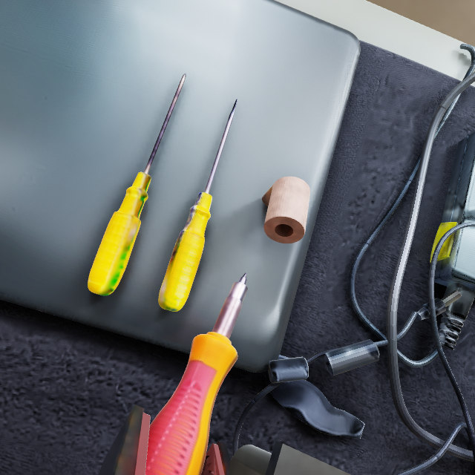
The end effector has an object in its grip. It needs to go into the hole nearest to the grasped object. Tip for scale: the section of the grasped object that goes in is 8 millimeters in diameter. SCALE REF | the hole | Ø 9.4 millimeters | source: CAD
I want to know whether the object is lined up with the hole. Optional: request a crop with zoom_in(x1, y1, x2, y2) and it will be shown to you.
zoom_in(180, 210, 330, 360)
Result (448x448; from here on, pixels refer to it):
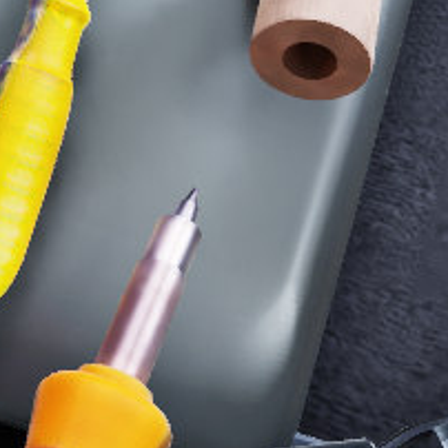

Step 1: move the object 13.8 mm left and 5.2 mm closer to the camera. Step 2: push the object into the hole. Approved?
Not yet. That move goes the wrong way. Swing the object's rear end 7 degrees right, pivoting on its leading end. Move the object 13.8 mm right and 5.2 mm closer to the camera. Then guide it straight in.

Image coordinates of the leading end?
(196, 188)

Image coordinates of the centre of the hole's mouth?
(309, 61)

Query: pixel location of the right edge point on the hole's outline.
(337, 67)

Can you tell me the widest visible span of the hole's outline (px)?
57

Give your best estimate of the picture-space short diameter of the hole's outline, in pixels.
37

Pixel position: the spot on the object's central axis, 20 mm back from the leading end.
(152, 295)

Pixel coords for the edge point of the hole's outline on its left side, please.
(281, 55)

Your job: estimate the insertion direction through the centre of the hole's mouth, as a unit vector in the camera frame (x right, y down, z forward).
[0.21, -0.75, 0.62]

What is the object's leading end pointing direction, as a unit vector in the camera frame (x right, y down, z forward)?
[0.33, -0.72, 0.60]

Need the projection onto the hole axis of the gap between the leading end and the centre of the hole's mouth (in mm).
26.5

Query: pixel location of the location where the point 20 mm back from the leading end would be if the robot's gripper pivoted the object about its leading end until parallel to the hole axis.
(169, 299)

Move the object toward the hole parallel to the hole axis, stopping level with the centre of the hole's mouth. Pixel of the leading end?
(226, 64)
